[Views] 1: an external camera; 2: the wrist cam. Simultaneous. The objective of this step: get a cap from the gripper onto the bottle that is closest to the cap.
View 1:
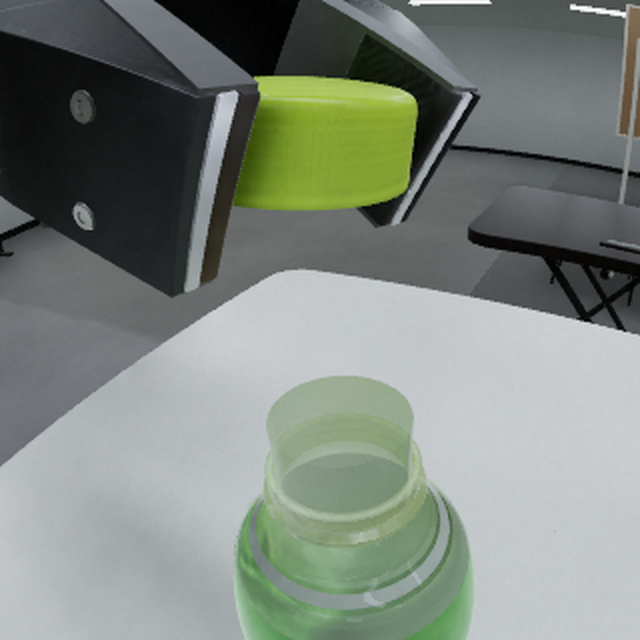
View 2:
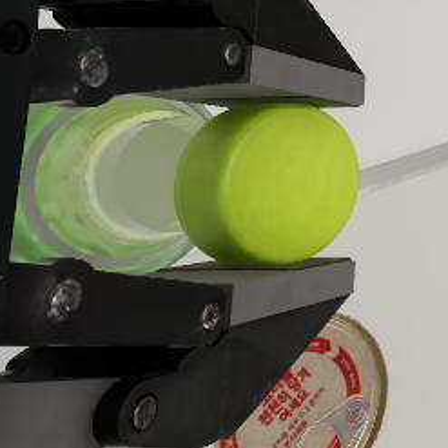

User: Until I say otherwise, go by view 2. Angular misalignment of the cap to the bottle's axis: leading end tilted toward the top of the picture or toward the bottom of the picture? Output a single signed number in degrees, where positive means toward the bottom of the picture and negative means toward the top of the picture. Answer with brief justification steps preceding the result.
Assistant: Leading end at [254, 182]
10 mm back along its center line: [289, 182]
If it were straight, that would be at [281, 181]
The difference has a component of 0.9 px toward the bottom of the picture
At about 5.53 px/mm, that's 0.9 / 5.53 = 0.2 mm
Its rear end leans asin(0.2 / 10) = 1° that way, so its leading end points toward the top of the picture
So: -1

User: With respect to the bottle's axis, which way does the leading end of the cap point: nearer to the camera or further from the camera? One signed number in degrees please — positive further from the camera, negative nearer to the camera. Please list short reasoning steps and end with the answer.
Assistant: Leading end at [254, 182]
10 mm back along its center line: [289, 182]
If it were straight, that would be at [281, 181]
The difference has a component of 8.6 px further from the camera
At about 5.44 px/mm, that's 8.6 / 5.44 = 1.6 mm
Its rear end leans asin(1.6 / 10) = 9° that way, so its leading end points nearer to the camera
So: -9

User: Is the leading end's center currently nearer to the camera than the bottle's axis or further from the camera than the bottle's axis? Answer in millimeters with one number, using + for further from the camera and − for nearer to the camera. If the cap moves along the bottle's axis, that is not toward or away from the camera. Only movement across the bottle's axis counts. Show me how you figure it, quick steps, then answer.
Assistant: View 2: leading end at [254, 182], bottle at [180, 173]
View 1: leading end at [297, 172], bottle at [339, 415]
Let g be the gap along the axis, d the offset away from view 2's camera, and s the offset downward in view 2
s ≈ 2.5 mm
In view 2 it looks 11.9 mm out along the axis: 0.37 g + 0.93 d - 0.02 s = 11.9
In view 1 it looks 32.7 mm out along the axis: 0.79 g - 0.44 d - 0.42 s = 32.7
Solving: g = 40.8 mm, d = -3.4 mm
So: -3.4

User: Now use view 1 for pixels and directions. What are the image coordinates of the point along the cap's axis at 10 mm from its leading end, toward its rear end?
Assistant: [301, 101]

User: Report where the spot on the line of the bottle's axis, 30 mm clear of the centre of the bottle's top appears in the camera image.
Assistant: [330, 246]

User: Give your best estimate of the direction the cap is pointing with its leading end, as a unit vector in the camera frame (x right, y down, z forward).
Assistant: [-0.13, 0.73, 0.67]

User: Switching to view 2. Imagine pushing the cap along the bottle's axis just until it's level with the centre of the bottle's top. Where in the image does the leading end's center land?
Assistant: [164, 186]

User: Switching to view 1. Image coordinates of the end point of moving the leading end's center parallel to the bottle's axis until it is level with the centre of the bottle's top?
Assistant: [315, 415]
